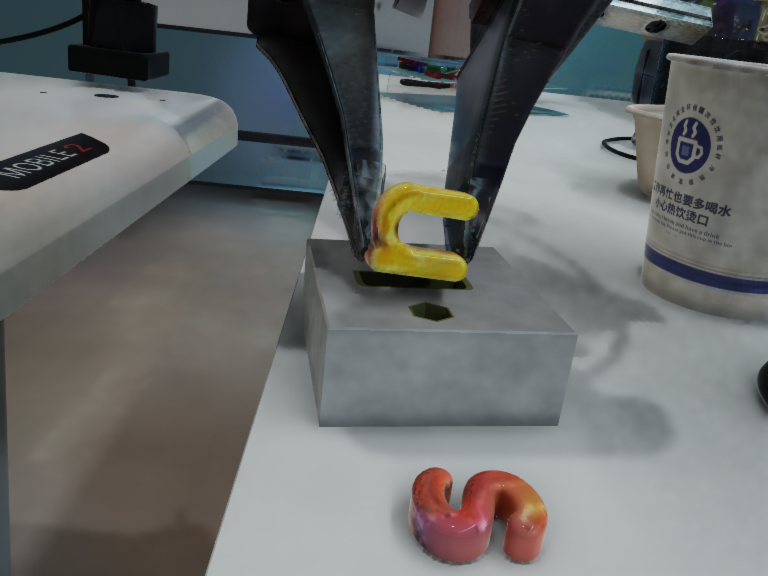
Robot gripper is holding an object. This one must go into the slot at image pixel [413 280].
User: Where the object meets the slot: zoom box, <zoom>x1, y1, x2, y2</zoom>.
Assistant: <zoom>270, 160, 510, 400</zoom>
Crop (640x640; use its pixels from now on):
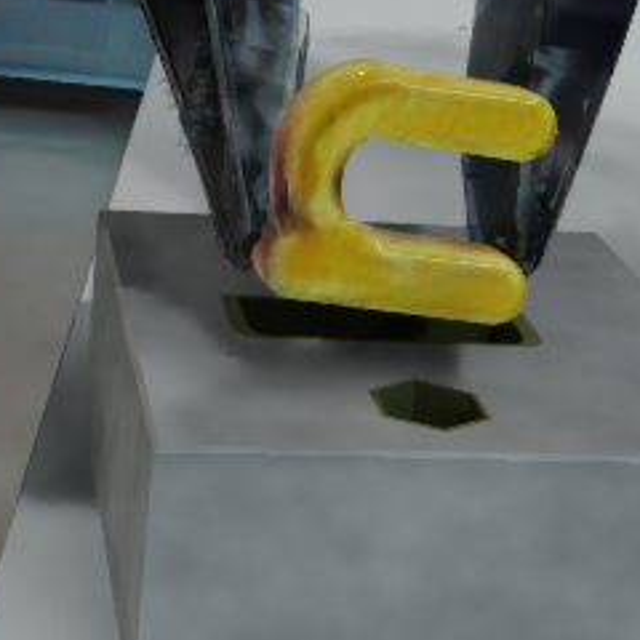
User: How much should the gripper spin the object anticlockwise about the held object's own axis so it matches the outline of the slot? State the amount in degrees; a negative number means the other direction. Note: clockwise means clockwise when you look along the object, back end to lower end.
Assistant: 1
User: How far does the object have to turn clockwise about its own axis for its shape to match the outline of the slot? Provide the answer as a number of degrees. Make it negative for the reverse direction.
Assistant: -1
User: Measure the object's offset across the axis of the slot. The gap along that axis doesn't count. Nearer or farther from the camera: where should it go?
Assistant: farther
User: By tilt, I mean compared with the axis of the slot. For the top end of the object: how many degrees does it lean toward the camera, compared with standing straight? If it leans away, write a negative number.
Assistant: -9°
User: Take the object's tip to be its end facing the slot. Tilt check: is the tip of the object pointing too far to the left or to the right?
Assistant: left
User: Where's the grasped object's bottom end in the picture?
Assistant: x=383, y=307
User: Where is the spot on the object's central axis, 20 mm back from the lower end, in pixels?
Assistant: x=425, y=85
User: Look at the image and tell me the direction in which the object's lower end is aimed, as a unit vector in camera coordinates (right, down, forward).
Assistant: [-0.17, 0.96, 0.22]
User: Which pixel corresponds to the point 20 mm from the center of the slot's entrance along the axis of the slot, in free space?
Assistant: x=406, y=121
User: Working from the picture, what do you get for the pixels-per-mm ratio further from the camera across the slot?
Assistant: 3.5
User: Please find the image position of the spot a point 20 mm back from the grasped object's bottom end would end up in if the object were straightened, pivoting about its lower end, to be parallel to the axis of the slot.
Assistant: x=411, y=88
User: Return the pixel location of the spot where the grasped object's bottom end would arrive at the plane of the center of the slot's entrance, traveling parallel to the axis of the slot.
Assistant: x=375, y=376
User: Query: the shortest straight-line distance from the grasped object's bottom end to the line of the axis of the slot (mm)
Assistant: 15 mm
